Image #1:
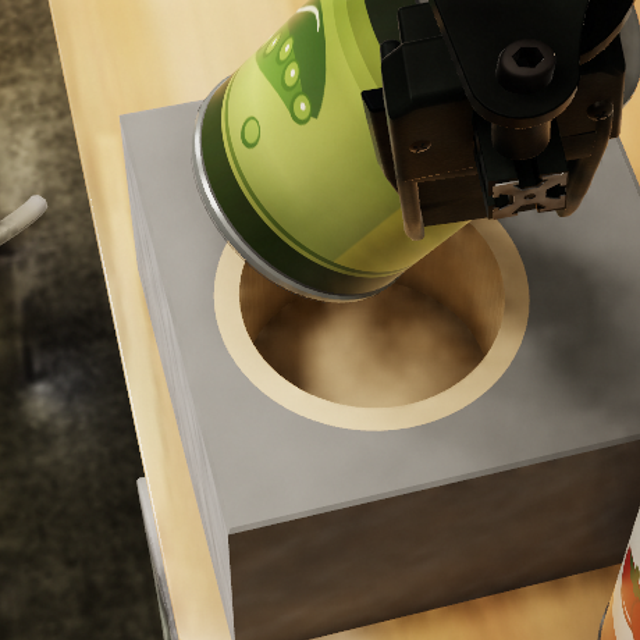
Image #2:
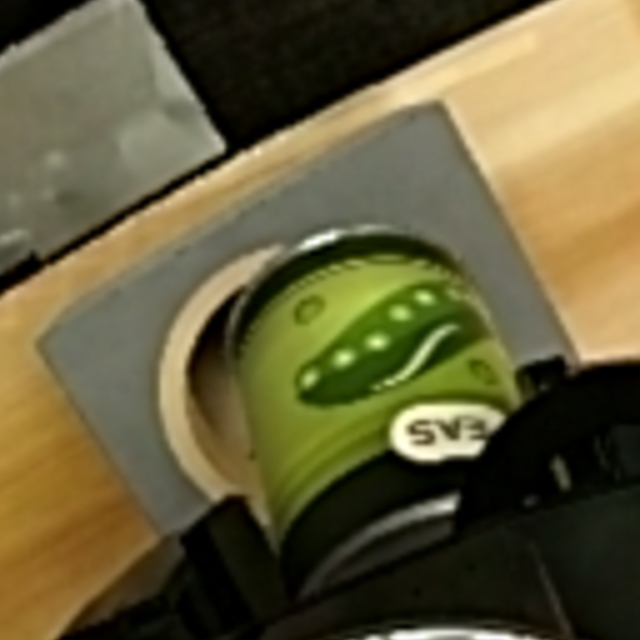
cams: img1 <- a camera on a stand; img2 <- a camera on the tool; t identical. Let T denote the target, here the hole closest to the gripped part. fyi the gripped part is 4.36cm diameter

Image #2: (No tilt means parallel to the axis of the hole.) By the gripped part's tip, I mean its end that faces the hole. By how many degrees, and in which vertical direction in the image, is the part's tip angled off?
32° up
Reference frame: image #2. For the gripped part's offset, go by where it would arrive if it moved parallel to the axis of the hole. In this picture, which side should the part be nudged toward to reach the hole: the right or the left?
It should be nudged toward the left.
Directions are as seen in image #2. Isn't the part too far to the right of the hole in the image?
Yes
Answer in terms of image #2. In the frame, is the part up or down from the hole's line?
It's up from the line in the frame.
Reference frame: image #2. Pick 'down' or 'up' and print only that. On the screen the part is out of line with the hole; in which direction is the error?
up
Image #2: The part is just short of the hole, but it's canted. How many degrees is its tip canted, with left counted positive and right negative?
+7°
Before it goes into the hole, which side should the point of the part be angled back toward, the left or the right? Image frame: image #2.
It should be angled back toward the right.
